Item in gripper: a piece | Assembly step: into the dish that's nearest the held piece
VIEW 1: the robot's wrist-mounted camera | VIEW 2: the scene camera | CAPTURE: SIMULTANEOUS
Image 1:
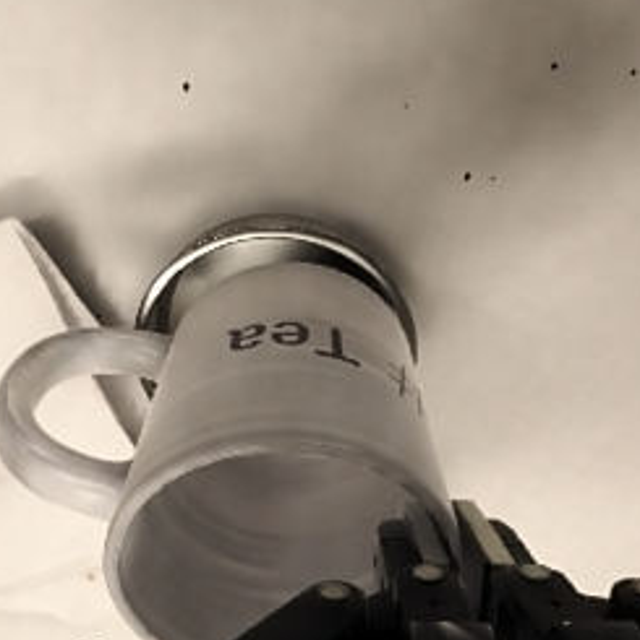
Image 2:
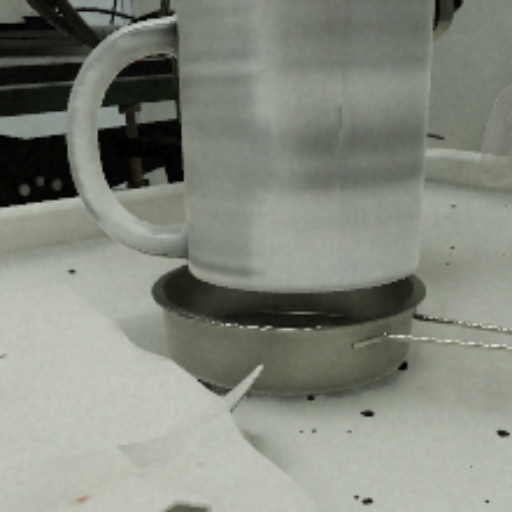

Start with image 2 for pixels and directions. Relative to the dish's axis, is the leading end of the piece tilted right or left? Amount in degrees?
1 deg right
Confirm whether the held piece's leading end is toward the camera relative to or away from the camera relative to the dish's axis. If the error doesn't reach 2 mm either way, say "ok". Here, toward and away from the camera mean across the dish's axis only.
ok
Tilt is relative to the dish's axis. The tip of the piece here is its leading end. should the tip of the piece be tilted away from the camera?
yes
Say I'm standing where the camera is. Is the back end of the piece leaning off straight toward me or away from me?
Away
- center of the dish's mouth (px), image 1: (275, 363)
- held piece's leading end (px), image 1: (290, 375)
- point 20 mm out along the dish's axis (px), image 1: (273, 397)
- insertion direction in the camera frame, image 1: [0.01, -0.63, 0.77]
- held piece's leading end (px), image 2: (302, 267)
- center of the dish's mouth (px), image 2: (287, 283)
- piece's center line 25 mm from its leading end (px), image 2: (302, 195)
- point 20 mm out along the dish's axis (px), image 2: (288, 227)
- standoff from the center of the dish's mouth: 5.7 mm
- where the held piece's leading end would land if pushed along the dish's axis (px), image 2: (301, 282)
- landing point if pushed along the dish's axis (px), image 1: (290, 365)
